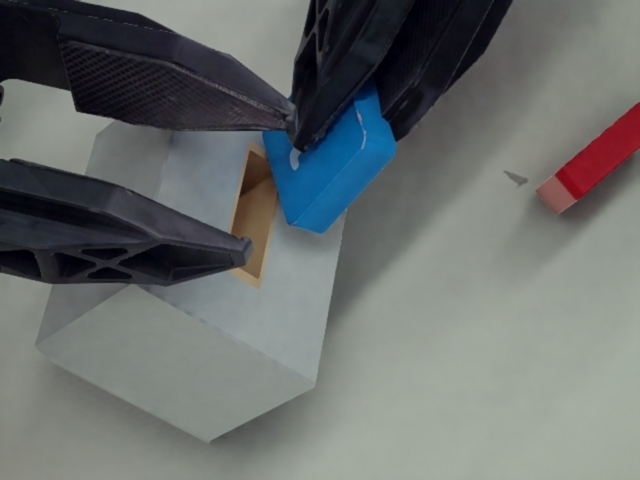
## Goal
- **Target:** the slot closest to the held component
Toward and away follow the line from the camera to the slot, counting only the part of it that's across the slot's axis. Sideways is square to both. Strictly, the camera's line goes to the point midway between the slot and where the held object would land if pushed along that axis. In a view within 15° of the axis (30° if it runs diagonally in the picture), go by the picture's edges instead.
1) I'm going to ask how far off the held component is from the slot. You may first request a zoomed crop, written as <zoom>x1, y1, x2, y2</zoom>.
<zoom>40, 40, 380, 380</zoom>
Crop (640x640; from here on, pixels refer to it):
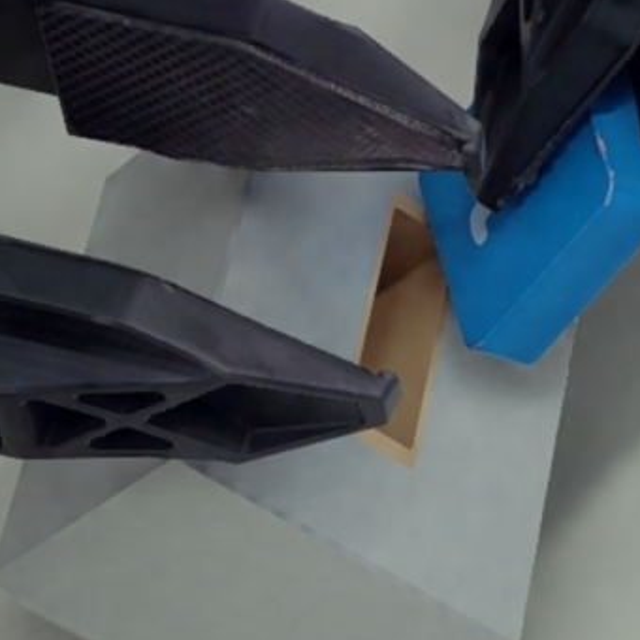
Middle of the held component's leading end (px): [468, 271]
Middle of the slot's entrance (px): [403, 326]
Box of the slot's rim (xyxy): [347, 205, 455, 451]
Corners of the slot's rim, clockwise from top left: [394, 205], [455, 244], [412, 451], [347, 413]
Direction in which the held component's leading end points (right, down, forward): [-0.57, 0.61, 0.55]
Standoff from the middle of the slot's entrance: 3.9 mm
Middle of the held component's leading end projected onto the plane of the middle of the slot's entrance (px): [449, 283]
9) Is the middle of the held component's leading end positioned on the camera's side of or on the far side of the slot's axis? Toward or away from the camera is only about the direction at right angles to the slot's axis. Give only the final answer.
Far side
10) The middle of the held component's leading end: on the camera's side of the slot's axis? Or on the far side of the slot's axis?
Far side
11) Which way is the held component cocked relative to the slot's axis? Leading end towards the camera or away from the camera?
Towards
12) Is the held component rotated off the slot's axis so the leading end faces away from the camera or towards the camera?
Towards
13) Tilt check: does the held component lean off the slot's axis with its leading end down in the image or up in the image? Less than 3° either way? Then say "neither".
Down
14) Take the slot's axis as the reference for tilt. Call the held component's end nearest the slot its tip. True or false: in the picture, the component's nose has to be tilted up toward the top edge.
True
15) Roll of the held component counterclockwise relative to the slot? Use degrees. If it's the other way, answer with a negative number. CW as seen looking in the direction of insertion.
16
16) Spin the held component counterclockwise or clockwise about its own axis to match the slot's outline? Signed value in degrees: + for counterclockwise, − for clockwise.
-16
